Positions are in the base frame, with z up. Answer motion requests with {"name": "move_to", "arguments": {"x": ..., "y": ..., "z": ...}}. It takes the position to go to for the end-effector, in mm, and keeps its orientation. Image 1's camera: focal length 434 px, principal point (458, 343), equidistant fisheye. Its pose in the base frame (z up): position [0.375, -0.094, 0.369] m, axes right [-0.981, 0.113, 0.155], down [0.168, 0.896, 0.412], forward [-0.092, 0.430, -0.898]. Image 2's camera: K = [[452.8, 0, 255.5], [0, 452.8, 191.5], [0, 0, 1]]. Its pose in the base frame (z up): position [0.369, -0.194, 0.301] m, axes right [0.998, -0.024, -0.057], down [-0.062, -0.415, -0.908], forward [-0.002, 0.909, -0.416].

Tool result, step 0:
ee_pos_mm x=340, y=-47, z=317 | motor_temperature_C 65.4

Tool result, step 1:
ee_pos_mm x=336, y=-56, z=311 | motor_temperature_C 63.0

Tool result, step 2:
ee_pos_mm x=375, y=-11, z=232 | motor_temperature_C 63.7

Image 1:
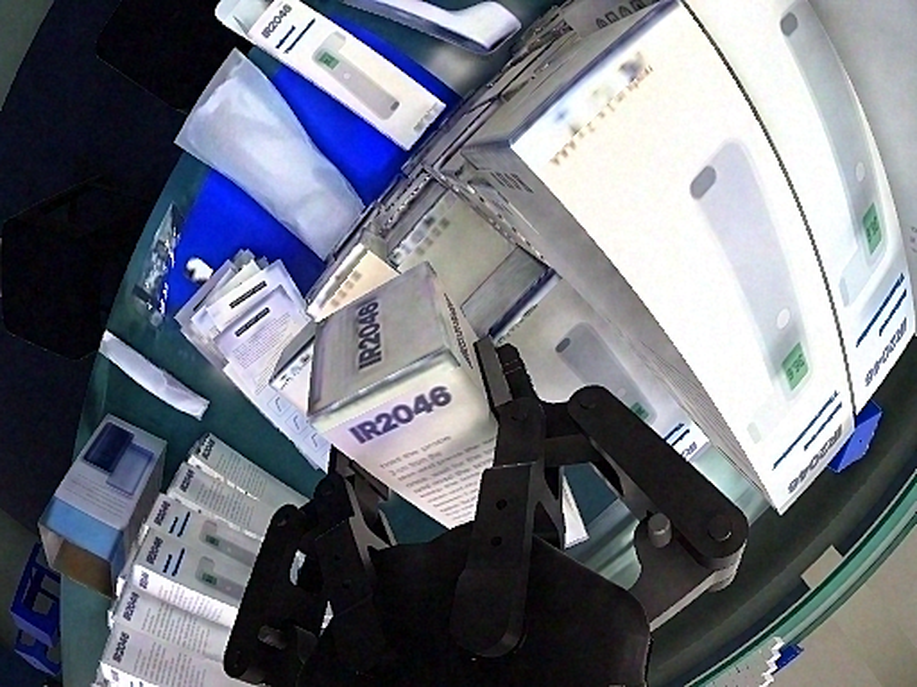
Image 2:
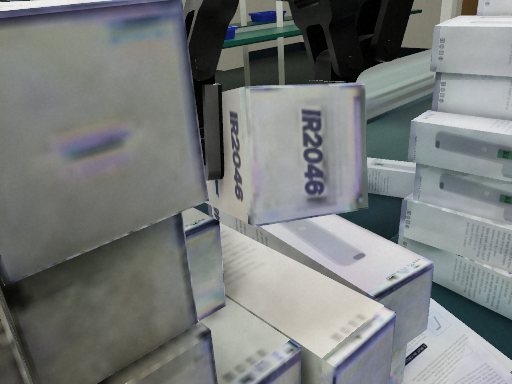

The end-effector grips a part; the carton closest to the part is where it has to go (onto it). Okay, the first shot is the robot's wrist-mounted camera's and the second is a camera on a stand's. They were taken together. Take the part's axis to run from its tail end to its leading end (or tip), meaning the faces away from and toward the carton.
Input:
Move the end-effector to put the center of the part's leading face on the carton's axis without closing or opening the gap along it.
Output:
{"name": "move_to", "arguments": {"x": 375, "y": -13, "z": 232}}
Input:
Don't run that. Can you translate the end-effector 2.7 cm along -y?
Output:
{"name": "move_to", "arguments": {"x": 375, "y": -38, "z": 232}}
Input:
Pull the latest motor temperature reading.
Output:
63.7 C
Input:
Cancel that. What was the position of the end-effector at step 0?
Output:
x=340, y=-47, z=317
